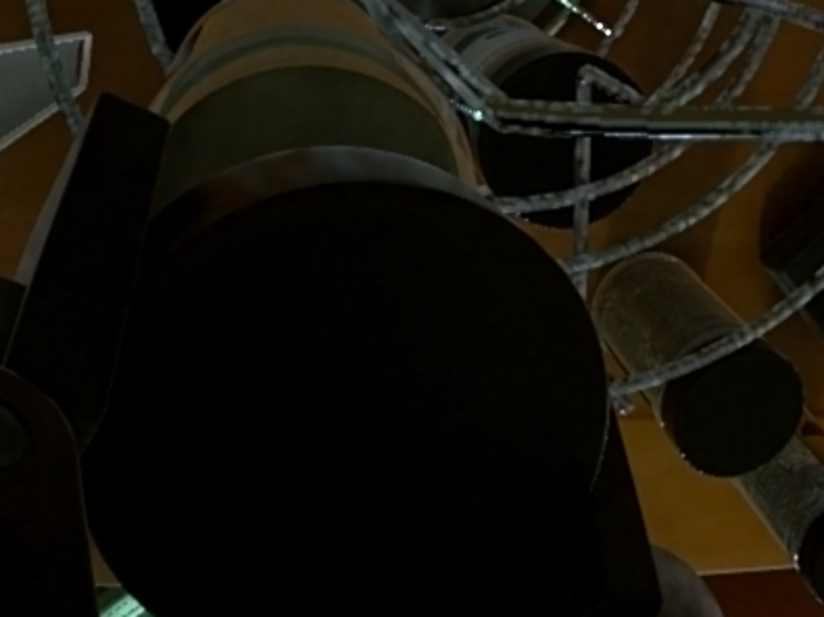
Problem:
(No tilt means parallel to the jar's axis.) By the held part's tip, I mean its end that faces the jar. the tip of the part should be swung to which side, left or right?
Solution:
right

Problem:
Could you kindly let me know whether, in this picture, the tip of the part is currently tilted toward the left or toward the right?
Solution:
The tip is tilted toward the left.

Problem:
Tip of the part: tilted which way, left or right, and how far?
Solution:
7.2° to the left

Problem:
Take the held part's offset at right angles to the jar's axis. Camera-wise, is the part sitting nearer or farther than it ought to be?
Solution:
farther

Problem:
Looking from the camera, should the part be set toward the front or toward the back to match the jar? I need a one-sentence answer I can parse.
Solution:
It should be set toward the front.
